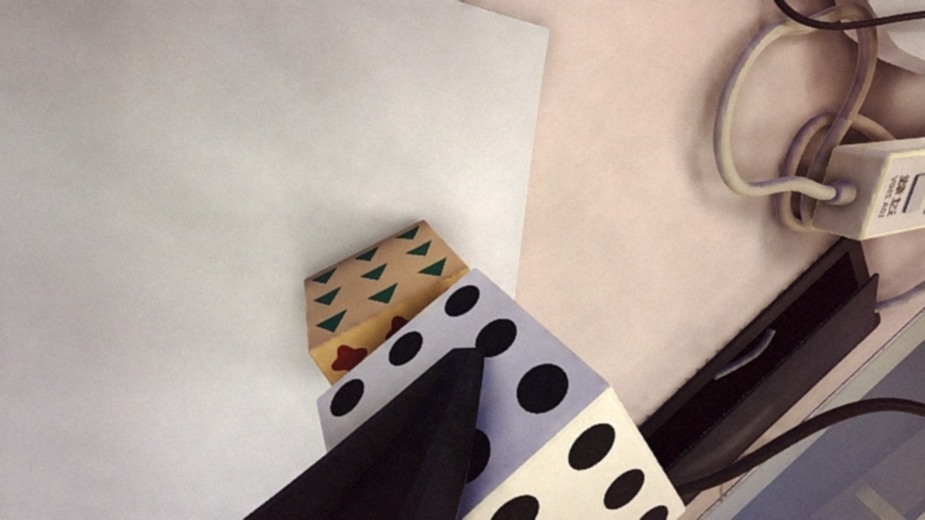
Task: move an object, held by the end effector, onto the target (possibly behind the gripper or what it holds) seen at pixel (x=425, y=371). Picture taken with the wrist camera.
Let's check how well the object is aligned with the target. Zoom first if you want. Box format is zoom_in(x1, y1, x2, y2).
zoom_in(200, 100, 620, 520)
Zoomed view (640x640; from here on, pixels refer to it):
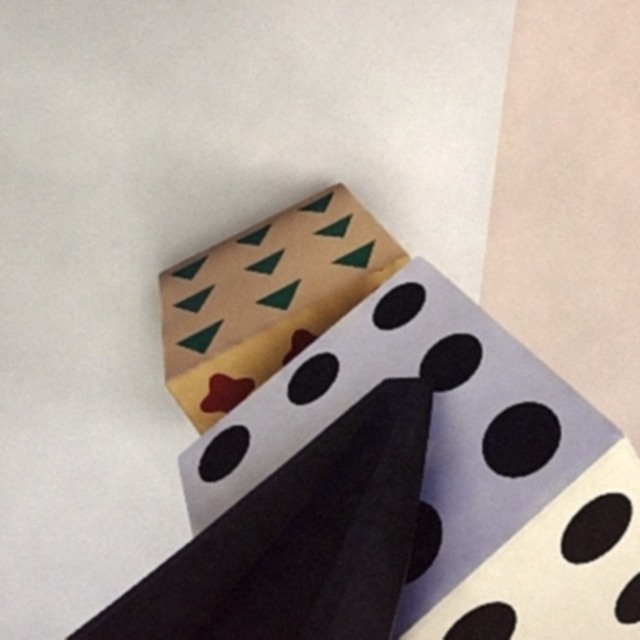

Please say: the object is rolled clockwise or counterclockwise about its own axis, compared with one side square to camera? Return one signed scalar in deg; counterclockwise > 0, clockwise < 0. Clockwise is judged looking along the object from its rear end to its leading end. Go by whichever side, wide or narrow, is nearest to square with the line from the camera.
9
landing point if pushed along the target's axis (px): [356, 390]
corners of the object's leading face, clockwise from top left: [172, 455], [417, 250], [539, 418], [347, 588]

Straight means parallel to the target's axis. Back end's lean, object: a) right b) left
a

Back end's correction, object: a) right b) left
b

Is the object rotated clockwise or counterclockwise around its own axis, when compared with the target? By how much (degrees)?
12° counterclockwise

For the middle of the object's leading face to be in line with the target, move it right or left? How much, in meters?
0.0049 m left
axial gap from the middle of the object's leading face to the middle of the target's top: 0.0166 m
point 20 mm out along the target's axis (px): [369, 470]
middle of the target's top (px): [343, 413]

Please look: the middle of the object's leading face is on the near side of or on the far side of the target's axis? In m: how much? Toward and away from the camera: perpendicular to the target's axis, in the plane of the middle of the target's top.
0.0041 m to the near side

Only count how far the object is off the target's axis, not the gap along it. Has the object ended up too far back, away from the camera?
No
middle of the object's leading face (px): [379, 434]
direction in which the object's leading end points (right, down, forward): [-0.40, -0.36, 0.84]
